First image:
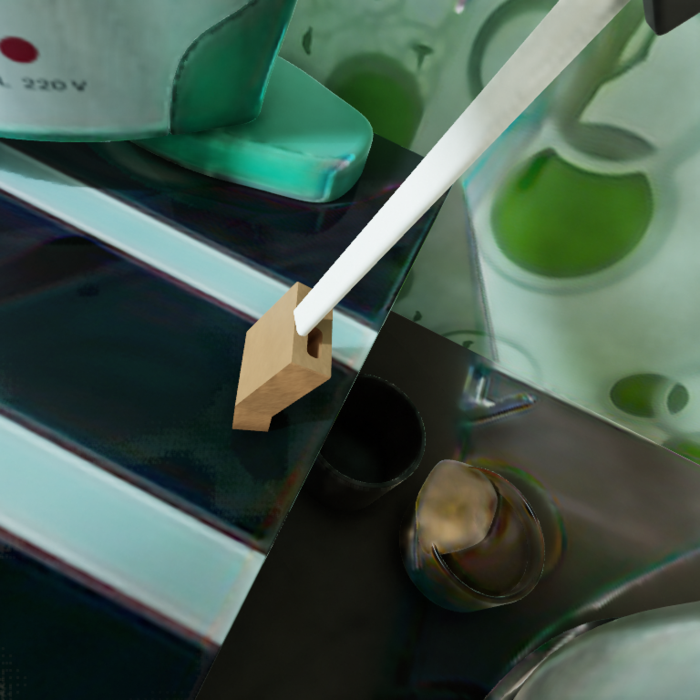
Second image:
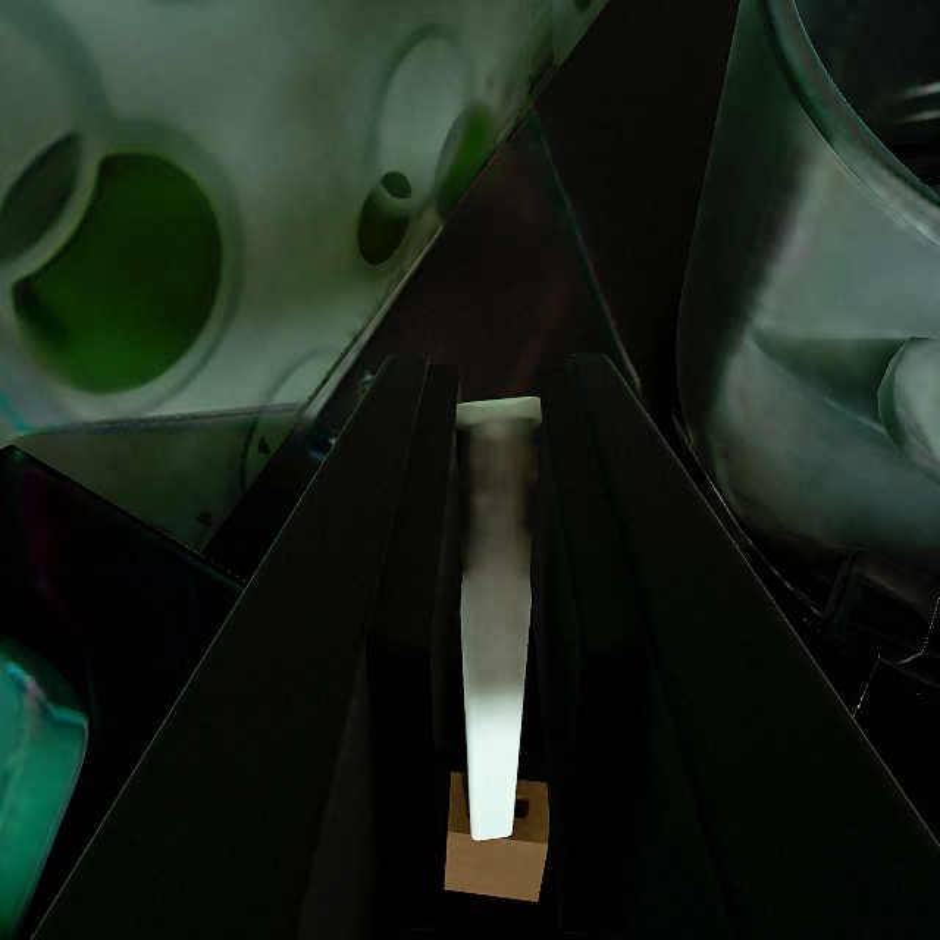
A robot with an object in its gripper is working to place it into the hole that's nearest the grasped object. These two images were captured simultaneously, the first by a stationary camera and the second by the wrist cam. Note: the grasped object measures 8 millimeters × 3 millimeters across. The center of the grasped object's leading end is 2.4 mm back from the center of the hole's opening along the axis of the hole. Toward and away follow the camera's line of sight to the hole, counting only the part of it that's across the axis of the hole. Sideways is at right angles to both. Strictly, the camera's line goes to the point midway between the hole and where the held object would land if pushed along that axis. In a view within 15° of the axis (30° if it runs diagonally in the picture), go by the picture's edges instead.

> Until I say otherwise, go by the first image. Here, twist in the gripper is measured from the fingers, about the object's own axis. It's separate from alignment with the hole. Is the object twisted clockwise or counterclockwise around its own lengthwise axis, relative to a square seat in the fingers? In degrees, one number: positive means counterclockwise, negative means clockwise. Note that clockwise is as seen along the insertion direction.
8

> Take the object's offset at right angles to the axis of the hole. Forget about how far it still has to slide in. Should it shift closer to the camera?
No

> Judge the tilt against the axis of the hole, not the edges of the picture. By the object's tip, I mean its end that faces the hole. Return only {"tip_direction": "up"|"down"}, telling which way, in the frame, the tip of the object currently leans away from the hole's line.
{"tip_direction": "down"}

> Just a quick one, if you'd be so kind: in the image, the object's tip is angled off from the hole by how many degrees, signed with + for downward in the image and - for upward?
+5°

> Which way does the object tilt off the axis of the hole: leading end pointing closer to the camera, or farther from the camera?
farther

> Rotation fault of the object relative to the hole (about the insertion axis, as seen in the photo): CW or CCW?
CCW

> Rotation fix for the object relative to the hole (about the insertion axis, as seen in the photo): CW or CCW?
CW
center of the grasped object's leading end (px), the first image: (300, 322)
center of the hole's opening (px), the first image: (314, 342)
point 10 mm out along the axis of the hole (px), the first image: (337, 324)
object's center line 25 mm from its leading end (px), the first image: (353, 263)
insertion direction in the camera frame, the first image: [-0.62, 0.43, 0.66]
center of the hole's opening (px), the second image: (505, 804)
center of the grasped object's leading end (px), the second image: (491, 830)
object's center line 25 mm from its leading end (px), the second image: (492, 781)
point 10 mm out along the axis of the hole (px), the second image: (507, 781)
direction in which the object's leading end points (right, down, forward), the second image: [0.02, 0.68, 0.73]
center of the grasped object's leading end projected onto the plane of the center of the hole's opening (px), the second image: (491, 835)
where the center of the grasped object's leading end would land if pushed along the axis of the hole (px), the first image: (295, 326)

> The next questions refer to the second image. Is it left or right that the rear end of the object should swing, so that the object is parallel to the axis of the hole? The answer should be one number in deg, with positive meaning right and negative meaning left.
1

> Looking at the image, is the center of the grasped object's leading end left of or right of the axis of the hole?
left

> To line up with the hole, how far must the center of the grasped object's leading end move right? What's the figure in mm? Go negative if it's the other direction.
2
